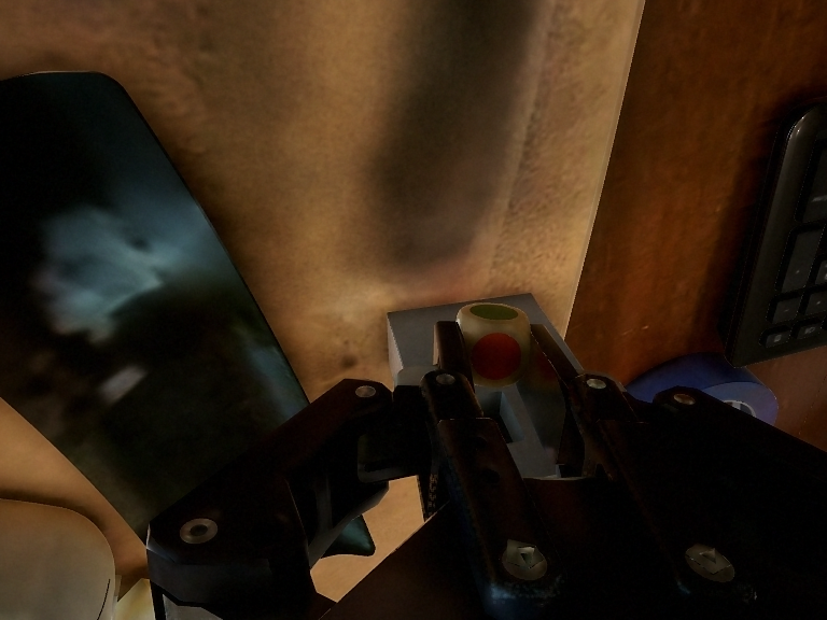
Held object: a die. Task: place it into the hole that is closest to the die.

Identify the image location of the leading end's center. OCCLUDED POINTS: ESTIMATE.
[487, 374]
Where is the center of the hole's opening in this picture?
[482, 419]
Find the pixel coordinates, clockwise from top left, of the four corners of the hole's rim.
[441, 400], [502, 390], [527, 439], [459, 452]
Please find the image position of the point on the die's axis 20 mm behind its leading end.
[493, 314]
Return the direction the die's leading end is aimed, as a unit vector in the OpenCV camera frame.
[-0.05, 0.95, 0.31]
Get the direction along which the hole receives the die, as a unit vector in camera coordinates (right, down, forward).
[0.01, 0.80, 0.60]
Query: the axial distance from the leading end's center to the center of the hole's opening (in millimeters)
27.0 mm
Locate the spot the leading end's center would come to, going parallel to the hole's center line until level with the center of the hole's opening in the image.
[481, 430]
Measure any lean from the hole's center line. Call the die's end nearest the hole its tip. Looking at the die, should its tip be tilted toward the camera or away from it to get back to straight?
away
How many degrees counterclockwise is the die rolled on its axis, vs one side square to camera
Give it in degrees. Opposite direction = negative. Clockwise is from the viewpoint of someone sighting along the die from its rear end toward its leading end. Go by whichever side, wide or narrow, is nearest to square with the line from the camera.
11
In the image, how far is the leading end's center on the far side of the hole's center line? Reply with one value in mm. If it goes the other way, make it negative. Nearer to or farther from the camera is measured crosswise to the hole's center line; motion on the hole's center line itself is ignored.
-5.1
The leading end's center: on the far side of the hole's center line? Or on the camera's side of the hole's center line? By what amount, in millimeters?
camera's side, 5.1 mm
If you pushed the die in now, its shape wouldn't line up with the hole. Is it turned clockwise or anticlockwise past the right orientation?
It's turned clockwise past it.
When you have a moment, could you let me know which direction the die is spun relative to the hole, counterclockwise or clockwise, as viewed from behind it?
Clockwise
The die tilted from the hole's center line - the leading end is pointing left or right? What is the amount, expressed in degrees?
0°
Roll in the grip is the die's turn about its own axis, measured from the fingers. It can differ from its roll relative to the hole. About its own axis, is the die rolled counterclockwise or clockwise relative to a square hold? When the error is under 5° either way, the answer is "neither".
neither
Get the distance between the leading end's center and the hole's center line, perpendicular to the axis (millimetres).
5.1 mm
